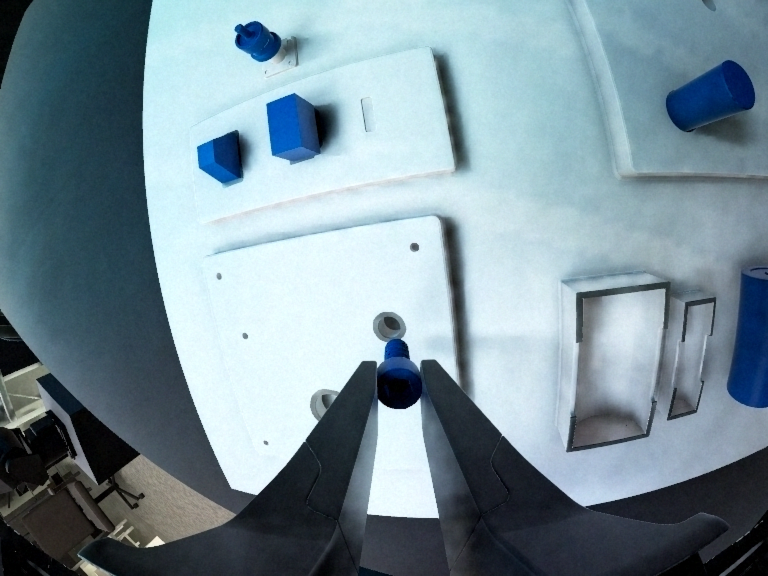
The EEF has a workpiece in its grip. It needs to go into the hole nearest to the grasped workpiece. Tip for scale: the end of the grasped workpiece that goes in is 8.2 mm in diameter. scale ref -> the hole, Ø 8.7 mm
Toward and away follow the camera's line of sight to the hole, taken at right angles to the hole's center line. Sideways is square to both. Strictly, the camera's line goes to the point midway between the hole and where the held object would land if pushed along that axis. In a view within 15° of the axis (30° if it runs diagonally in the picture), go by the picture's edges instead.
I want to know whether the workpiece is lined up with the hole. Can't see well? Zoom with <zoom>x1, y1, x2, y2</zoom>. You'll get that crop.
<zoom>330, 300, 440, 410</zoom>
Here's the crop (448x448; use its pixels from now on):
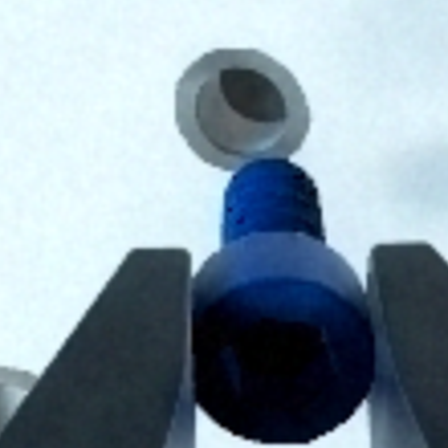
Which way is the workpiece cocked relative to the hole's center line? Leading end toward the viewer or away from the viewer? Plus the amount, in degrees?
7 deg away
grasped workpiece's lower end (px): (270, 201)
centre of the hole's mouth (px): (240, 112)
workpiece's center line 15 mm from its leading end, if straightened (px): (230, 277)
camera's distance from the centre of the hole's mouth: 12.7 cm
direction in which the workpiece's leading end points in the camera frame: [0.01, -0.20, 0.98]
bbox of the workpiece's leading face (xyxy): [222, 156, 319, 244]
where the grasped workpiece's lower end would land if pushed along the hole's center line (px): (299, 145)
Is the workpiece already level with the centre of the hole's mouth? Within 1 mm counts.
no
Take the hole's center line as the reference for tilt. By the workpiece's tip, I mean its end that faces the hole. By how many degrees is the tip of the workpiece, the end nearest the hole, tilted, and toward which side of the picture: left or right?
11° to the left
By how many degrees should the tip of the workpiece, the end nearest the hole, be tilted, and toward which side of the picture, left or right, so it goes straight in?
11° to the right
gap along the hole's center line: 13.7 mm
